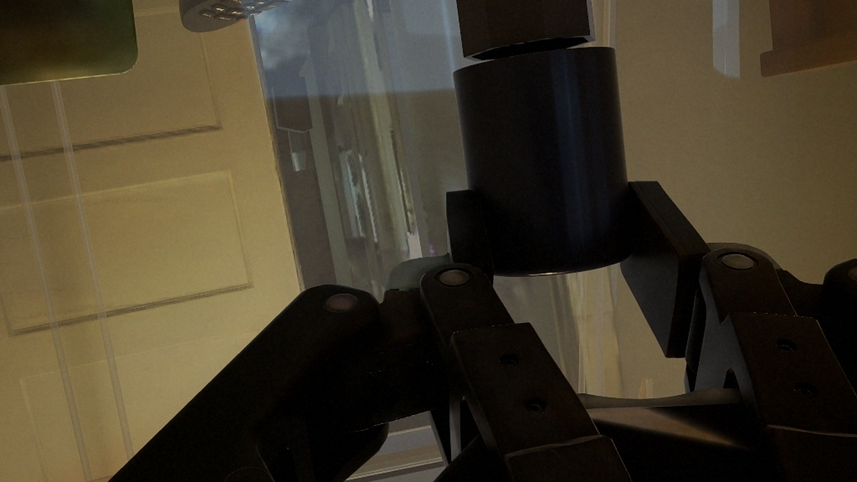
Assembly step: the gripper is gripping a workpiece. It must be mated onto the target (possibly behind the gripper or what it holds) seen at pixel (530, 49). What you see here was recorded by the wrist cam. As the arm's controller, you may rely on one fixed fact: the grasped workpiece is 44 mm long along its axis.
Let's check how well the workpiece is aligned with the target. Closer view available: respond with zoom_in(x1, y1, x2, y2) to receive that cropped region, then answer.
zoom_in(410, 0, 770, 360)
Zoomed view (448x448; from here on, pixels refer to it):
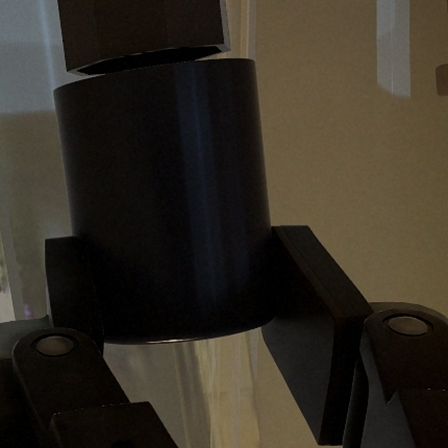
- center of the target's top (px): (149, 61)
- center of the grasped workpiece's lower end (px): (152, 76)
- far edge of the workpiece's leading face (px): (153, 85)
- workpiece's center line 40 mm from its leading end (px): (178, 306)
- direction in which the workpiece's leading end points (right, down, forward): [-0.13, -0.99, -0.11]
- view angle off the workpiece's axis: 84 degrees
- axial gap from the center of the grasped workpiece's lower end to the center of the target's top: 2.9 mm
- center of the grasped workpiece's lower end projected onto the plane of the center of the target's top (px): (150, 59)
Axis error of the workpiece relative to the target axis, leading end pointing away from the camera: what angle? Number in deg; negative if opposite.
0
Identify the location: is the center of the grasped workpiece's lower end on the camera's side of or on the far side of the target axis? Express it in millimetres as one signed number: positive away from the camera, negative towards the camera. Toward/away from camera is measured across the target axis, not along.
-2.0
